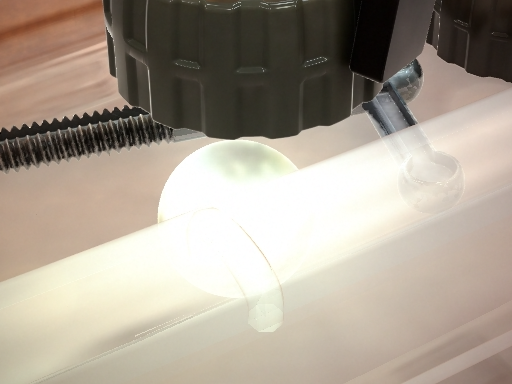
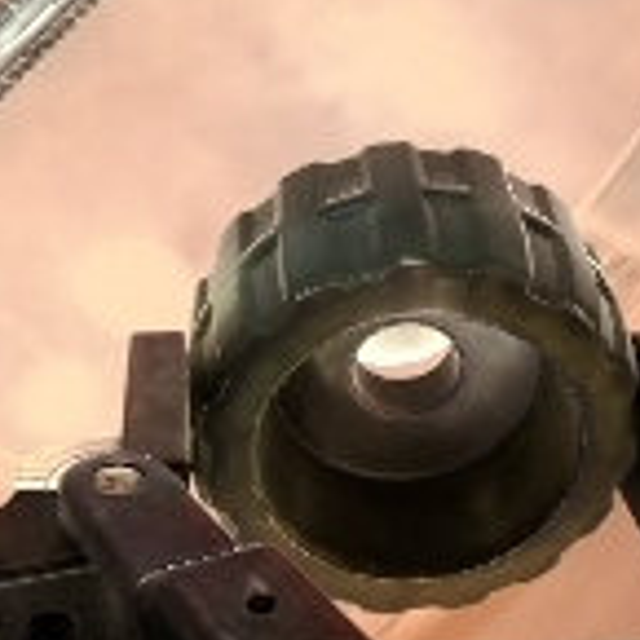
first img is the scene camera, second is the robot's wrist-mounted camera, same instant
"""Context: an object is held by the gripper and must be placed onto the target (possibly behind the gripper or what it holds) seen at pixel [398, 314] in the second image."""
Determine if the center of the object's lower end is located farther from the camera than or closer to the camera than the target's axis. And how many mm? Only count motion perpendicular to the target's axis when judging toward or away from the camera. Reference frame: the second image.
10 mm closer

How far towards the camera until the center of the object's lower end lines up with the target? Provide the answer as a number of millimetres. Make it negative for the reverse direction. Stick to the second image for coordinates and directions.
-10

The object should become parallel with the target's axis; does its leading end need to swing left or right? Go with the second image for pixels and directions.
left

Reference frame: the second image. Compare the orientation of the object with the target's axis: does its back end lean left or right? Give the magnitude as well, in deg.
2° left

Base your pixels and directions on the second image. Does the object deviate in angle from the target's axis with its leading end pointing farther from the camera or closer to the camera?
farther

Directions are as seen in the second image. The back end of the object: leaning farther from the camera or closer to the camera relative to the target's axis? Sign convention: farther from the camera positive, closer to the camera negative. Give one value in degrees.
-2
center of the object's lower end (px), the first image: [249, 61]
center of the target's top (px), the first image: [237, 157]
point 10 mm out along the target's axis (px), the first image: [236, 121]
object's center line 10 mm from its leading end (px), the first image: [249, 21]
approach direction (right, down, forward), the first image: [-0.01, 0.76, 0.65]
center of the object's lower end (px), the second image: [401, 332]
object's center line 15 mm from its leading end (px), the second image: [409, 391]
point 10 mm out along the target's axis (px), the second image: [404, 349]
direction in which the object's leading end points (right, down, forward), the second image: [0.10, -0.52, 0.85]
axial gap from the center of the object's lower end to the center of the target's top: 19 mm
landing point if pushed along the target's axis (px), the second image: [387, 263]
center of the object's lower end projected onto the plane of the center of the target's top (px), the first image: [249, 132]
